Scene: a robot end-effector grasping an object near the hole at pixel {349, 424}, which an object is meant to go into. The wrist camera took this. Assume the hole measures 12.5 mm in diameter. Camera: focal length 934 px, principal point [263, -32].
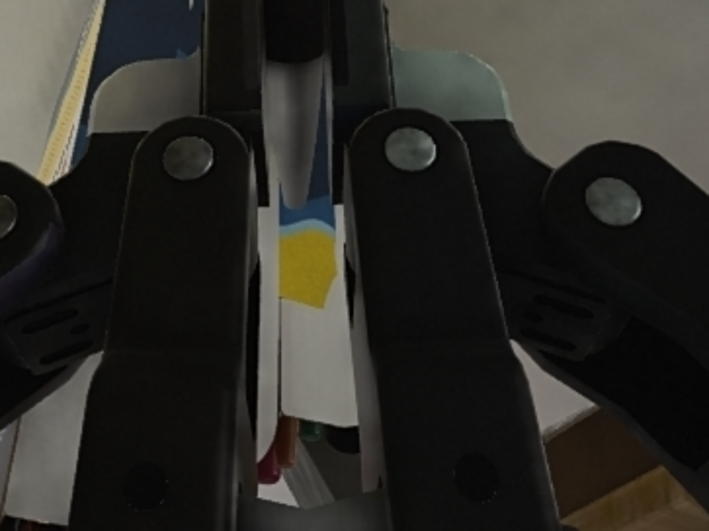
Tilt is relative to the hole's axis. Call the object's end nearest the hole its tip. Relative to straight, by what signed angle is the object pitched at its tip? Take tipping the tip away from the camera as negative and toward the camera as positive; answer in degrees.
+23°
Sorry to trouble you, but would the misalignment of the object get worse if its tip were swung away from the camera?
No
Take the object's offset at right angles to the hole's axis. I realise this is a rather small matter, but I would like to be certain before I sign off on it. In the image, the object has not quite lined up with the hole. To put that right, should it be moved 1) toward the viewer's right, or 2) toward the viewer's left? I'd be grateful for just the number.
1
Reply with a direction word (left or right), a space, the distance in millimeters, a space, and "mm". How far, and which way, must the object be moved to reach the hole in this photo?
right 11.9 mm
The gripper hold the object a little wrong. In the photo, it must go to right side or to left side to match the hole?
Right side
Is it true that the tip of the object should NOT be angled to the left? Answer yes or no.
no
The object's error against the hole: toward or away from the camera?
Toward
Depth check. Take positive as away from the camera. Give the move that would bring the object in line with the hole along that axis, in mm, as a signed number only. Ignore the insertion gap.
+10.9
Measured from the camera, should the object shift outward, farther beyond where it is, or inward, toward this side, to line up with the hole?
Outward
